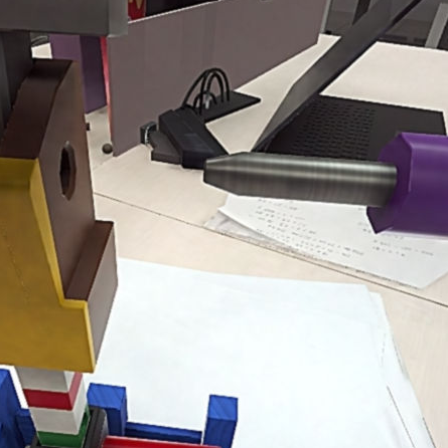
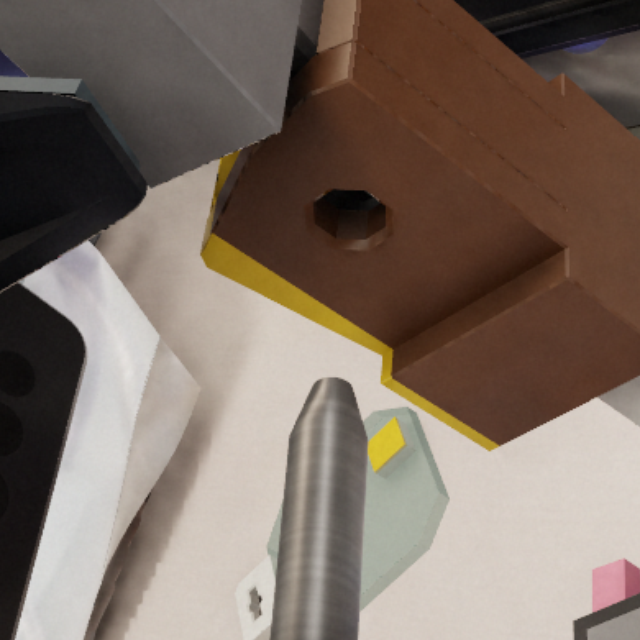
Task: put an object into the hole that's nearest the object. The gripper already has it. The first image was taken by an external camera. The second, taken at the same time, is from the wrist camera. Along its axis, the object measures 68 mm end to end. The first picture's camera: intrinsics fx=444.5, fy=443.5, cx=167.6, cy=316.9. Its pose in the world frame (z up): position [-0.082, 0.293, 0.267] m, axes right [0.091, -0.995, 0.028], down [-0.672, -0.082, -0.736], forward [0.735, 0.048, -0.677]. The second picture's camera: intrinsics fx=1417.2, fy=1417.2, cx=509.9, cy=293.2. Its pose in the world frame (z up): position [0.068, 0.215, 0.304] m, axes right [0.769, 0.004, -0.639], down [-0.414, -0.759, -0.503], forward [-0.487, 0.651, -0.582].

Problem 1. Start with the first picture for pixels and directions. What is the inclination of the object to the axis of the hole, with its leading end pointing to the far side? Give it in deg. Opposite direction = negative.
-1
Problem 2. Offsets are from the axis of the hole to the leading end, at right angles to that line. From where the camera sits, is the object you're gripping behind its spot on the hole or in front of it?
Behind
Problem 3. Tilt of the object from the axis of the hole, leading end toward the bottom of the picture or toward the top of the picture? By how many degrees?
0°
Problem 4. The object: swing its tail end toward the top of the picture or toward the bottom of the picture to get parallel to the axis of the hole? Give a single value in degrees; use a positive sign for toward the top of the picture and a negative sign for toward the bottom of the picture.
0
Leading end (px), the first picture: (203, 171)
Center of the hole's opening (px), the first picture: (67, 171)
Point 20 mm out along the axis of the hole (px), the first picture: (187, 180)
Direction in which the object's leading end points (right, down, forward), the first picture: [-1.00, -0.09, 0.02]
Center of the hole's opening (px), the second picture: (349, 219)
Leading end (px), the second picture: (332, 386)
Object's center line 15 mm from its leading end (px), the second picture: (322, 529)
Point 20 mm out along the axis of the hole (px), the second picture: (332, 376)
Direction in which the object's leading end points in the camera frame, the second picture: [-0.02, -0.76, 0.65]
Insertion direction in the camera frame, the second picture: [0.00, -0.76, 0.65]
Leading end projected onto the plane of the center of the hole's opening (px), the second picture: (351, 207)
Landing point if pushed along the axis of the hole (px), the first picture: (69, 161)
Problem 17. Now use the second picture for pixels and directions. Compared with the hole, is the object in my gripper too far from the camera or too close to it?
It's too close to the camera.
